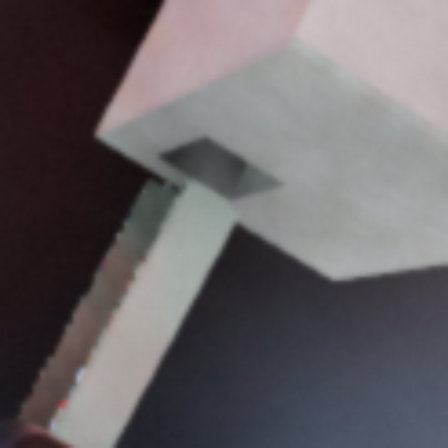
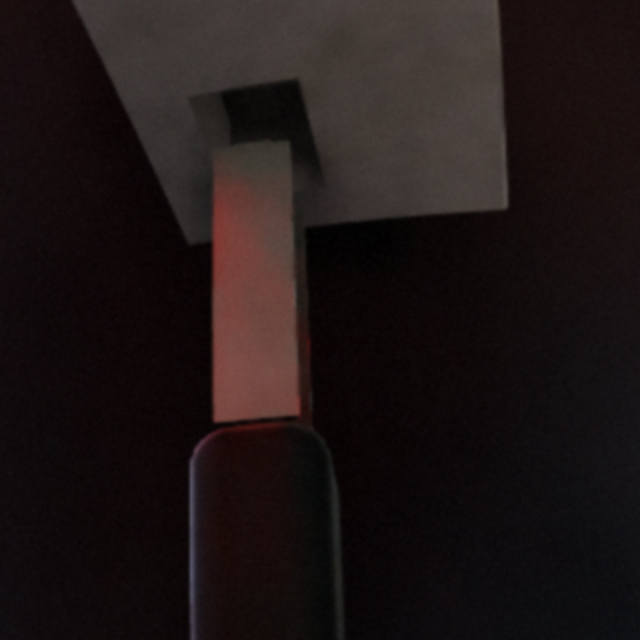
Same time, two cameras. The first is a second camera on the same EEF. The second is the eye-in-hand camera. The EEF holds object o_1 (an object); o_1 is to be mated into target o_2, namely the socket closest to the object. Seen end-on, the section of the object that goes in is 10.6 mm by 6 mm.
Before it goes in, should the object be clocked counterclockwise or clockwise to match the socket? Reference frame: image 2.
counterclockwise
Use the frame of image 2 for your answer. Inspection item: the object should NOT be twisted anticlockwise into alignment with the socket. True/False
False
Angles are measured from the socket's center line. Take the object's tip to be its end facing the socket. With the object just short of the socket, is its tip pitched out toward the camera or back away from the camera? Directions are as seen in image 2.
Out toward the camera
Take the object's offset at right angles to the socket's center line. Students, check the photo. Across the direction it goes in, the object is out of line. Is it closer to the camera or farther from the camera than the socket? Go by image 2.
Farther
